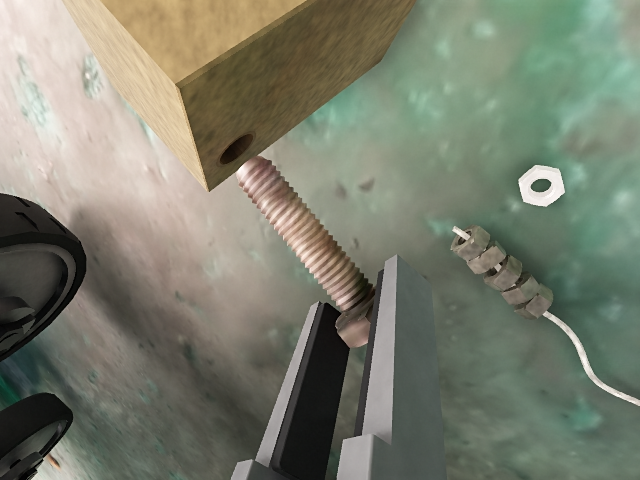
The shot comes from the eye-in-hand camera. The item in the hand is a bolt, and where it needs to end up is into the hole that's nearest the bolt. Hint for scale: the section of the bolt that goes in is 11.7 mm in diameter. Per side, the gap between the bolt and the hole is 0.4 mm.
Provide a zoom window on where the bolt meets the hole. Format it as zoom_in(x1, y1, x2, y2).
zoom_in(170, 90, 370, 290)
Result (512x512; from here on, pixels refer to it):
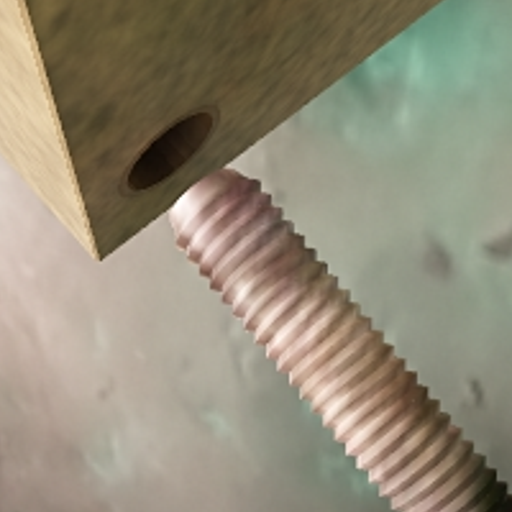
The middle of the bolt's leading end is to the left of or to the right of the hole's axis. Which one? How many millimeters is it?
left, 0.5 mm
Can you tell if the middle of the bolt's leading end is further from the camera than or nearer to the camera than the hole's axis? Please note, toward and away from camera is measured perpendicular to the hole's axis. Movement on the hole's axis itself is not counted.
nearer
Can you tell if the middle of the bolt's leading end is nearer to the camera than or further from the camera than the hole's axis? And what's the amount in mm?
nearer, 3.1 mm
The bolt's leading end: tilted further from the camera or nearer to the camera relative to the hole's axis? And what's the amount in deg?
further, 2.0°
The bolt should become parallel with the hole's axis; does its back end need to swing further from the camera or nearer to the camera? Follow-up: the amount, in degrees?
further, 2.0°
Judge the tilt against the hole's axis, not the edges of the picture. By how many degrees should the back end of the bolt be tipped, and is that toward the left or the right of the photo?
2.4°, toward the right.
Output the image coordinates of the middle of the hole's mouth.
(170, 152)
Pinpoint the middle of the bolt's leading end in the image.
(202, 195)
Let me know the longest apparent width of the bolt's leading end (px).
90 px
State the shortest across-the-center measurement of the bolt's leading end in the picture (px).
27 px
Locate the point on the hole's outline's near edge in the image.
(157, 138)
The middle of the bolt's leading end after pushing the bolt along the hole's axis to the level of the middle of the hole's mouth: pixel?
(160, 148)
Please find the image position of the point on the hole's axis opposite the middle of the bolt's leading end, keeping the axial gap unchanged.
(210, 197)
